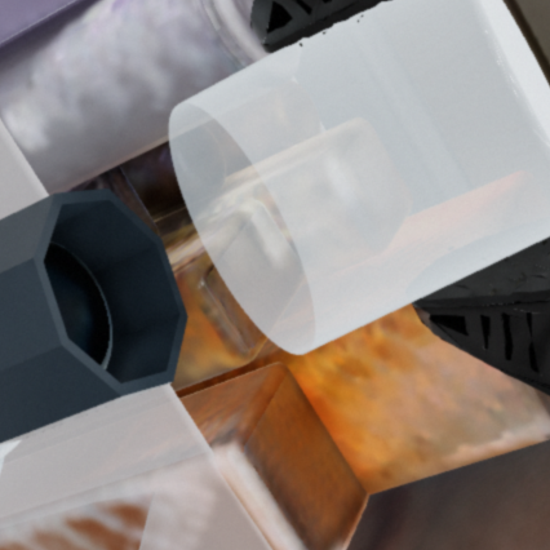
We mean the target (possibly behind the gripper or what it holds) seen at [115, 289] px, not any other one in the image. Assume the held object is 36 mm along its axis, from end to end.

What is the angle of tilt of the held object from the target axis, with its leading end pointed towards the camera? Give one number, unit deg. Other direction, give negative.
14.3
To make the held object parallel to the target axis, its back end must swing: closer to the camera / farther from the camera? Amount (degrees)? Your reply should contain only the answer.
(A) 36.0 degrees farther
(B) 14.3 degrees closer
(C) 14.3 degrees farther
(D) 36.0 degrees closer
B
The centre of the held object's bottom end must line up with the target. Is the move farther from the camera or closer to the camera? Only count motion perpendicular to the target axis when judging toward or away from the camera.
closer
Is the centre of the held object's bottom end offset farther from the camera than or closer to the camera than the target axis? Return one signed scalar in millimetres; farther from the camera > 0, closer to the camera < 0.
4
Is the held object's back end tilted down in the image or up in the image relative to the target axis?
up
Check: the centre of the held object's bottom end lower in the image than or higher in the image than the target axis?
higher
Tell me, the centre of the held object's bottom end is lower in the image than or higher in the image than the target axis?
higher
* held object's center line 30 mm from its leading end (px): (485,104)
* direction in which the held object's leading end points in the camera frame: [-0.86, 0.44, 0.26]
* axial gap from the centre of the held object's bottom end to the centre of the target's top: 17 mm
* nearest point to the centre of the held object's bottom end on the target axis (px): (227,240)
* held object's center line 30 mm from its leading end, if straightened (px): (475,126)
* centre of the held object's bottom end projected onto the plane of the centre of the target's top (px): (134,275)
